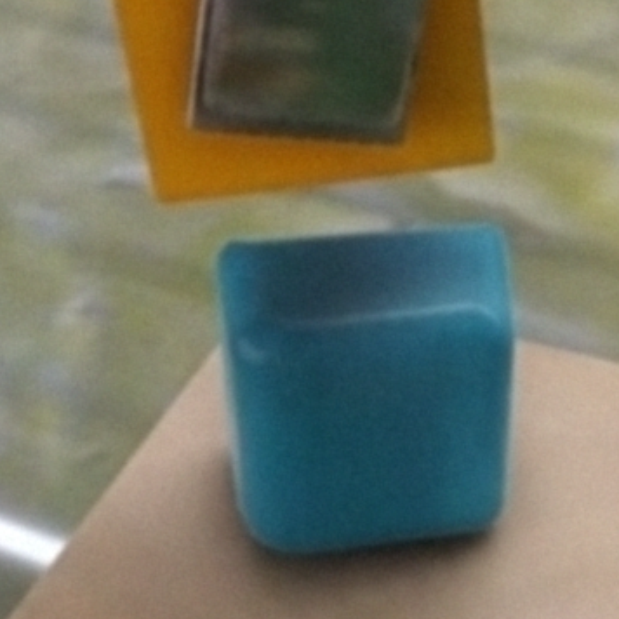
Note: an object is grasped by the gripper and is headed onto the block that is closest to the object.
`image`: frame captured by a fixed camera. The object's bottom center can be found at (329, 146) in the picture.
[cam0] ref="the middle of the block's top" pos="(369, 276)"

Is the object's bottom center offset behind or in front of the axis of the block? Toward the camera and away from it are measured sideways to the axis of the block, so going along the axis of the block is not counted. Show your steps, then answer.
Bottom at (329, 146), block at (369, 276)
Gap along the axis ≈ 10.9 mm
Pushed straight on, it lands at (332, 234)
Its miss has a component of 43.7 px away from the viewer
Scale that way ≈ 5.76 px/mm
Offset = 43.7 / 5.76 = 7.6 mm
Final answer: behind
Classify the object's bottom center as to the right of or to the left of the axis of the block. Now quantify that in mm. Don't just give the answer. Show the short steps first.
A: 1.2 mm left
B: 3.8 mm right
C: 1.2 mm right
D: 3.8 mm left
Bottom at (329, 146), block at (369, 276)
Gap along the axis ≈ 10.9 mm
Pushed straight on, it lands at (332, 234)
Its miss has a component of 36.5 px to the left
Scale that way ≈ 9.67 px/mm
Offset = 36.5 / 9.67 = 3.8 mm
Final answer: D
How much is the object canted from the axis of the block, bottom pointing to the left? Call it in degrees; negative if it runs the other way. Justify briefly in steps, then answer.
Bottom at (329, 146)
10 mm back along its center line: (316, 57)
If it were straight, that would be at (327, 61)
The difference has a component of 11.5 px to the left
At about 10.12 px/mm, that's 11.5 / 10.12 = 1.1 mm
Its back end leans asin(1.1 / 10) = 6° that way, so its bottom points to the right
Final answer: -6
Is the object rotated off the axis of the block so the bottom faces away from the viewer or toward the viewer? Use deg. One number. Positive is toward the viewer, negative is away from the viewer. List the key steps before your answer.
Bottom at (329, 146)
10 mm back along its center line: (316, 57)
If it were straight, that would be at (327, 61)
The difference has a component of 4.8 px away from the viewer
At about 4.85 px/mm, that's 4.8 / 4.85 = 1.0 mm
Its back end leans asin(1.0 / 10) = 6° that way, so its bottom points toward the viewer
Final answer: 6
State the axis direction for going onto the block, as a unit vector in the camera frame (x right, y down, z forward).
[-0.03, 0.88, 0.48]
